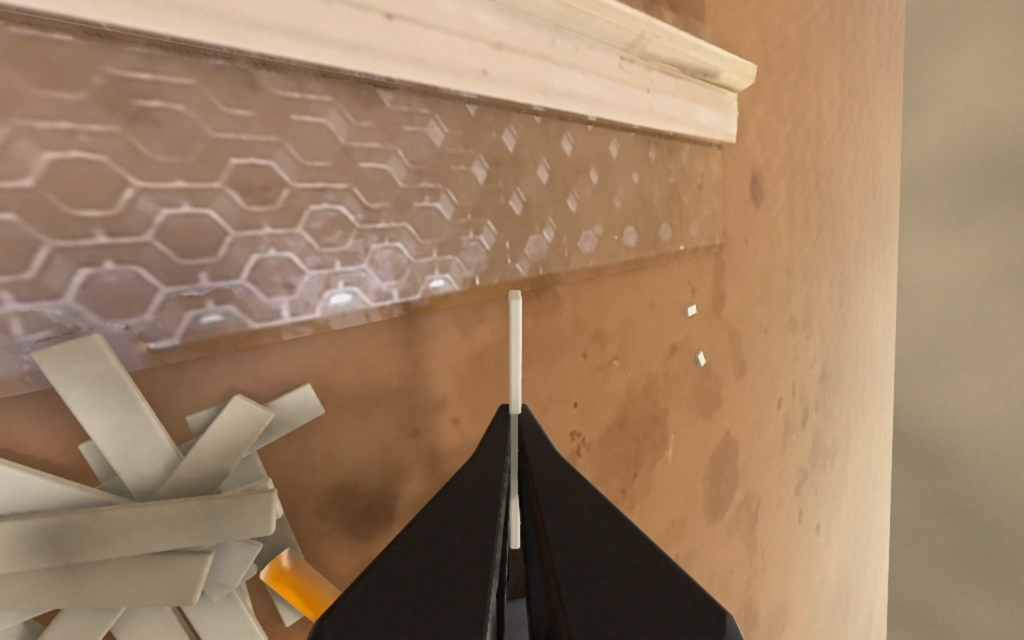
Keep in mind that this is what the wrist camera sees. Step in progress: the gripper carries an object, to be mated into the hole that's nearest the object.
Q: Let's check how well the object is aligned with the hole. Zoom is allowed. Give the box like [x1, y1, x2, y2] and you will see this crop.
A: [370, 410, 600, 640]
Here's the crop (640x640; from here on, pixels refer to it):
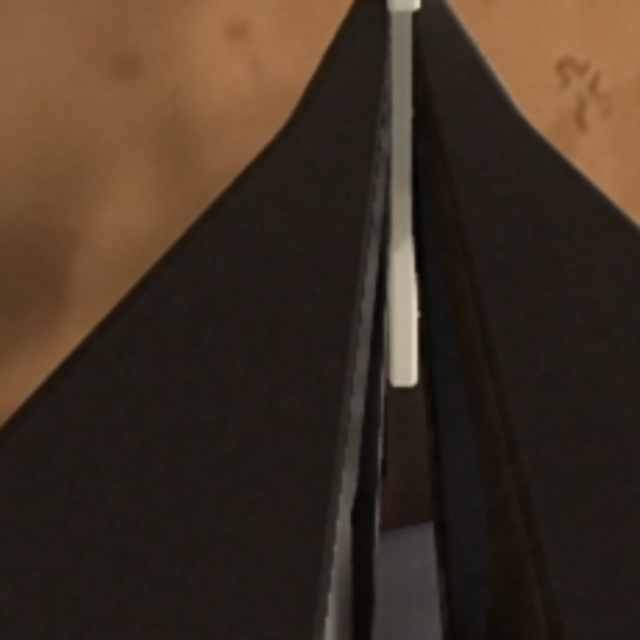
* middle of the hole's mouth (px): (361, 430)
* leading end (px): (402, 346)
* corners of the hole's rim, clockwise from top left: (339, 383), (386, 372), (386, 483), (334, 494)
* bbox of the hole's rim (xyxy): [334, 372, 386, 494]
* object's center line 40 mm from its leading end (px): (403, 76)
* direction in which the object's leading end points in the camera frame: [0.00, 0.95, 0.31]
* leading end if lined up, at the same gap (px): (358, 420)
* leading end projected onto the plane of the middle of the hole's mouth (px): (405, 355)

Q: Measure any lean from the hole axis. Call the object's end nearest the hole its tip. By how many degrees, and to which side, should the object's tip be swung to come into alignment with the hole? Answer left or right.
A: 13 degrees, right

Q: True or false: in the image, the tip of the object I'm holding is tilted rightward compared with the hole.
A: False

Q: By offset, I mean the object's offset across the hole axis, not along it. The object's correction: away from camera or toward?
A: Toward the camera.

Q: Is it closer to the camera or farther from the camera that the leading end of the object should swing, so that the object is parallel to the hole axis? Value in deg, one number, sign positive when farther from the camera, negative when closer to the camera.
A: -9

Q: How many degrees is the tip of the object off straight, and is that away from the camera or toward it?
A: 9°, away from the camera

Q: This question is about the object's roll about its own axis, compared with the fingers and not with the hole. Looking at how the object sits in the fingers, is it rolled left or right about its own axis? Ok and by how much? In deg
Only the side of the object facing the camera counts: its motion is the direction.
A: 0°

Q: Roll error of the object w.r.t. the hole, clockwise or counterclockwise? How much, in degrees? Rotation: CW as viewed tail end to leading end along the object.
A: clockwise, 1°
